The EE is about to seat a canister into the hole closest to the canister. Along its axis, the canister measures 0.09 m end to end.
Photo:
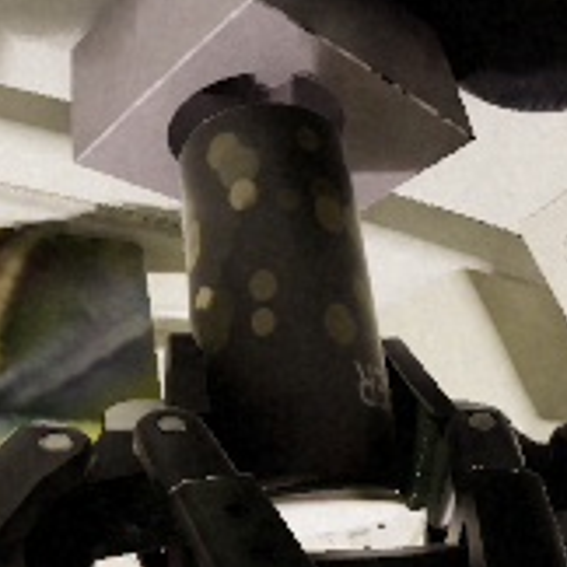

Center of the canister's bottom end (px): (260, 150)
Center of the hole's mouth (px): (256, 132)
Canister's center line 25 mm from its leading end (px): (274, 238)
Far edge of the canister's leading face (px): (268, 192)
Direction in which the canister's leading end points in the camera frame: [-0.07, -0.91, 0.41]
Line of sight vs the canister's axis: 55°
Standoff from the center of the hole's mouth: 7.1 mm
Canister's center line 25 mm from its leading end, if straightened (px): (276, 237)
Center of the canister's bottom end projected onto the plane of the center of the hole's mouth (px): (256, 127)
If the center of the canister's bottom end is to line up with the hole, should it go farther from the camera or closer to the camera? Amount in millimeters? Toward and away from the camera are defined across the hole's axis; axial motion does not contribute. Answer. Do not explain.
2.2 mm farther
